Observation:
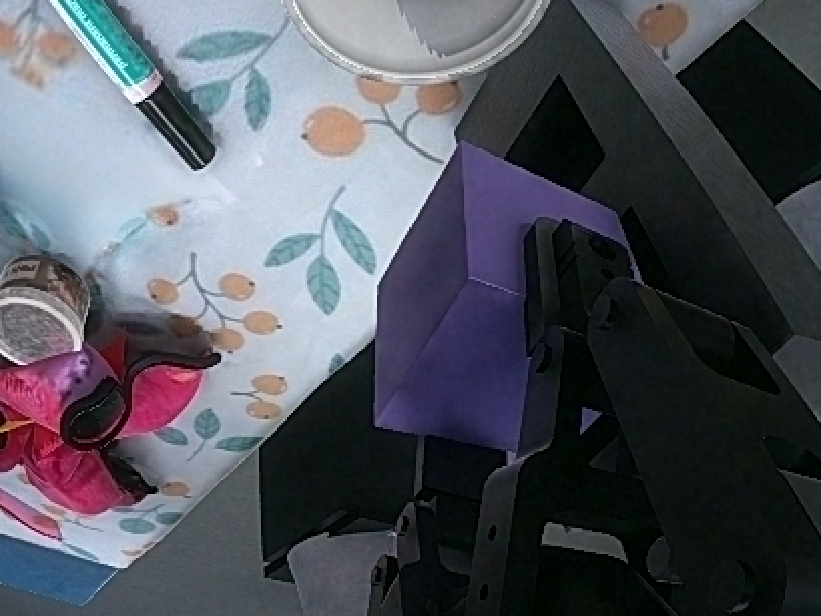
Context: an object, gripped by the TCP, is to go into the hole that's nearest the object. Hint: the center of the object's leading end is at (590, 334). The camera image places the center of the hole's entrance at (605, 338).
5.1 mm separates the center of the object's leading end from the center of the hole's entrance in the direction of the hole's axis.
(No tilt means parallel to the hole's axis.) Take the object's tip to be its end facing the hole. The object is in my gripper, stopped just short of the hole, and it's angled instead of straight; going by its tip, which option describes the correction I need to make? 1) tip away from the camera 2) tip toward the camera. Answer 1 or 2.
1

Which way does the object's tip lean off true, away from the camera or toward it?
Toward

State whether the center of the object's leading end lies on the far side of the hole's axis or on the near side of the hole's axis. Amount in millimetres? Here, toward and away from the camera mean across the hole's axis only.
0 mm

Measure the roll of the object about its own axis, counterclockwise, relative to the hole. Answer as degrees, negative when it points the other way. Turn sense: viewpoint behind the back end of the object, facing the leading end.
-1
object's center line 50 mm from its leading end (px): (414, 281)
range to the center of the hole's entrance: 18.2 cm
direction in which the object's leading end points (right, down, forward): [0.86, 0.28, 0.41]
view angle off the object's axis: 59°
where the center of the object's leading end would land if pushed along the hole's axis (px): (605, 337)
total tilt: 8°
